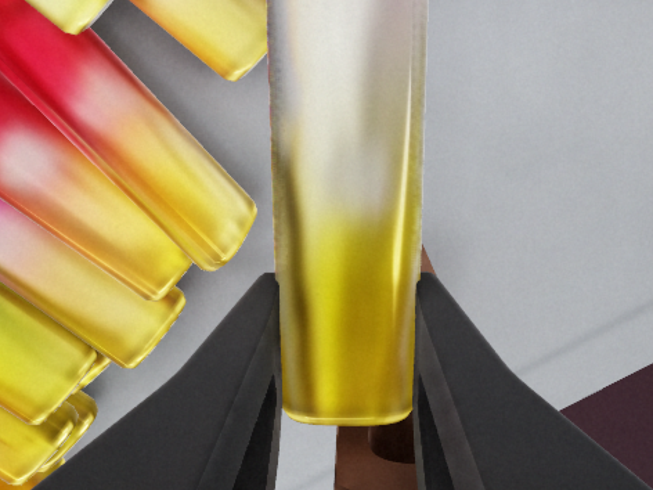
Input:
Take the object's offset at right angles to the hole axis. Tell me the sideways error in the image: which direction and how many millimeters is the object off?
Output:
Left, 14.5 mm
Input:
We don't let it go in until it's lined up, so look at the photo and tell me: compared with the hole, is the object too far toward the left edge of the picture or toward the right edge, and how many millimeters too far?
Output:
Toward the left edge, 14.5 mm
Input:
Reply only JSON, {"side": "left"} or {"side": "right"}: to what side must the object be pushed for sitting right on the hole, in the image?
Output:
{"side": "right"}
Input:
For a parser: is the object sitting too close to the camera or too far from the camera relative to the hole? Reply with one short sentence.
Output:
It is too close to the camera.
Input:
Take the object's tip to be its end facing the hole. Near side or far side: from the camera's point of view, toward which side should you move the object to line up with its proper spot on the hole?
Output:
Far side
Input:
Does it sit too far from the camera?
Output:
No.
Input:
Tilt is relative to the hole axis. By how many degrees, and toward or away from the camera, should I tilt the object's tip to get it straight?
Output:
4 degrees, away from the camera.
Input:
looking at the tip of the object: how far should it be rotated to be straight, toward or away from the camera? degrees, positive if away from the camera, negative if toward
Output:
+4°
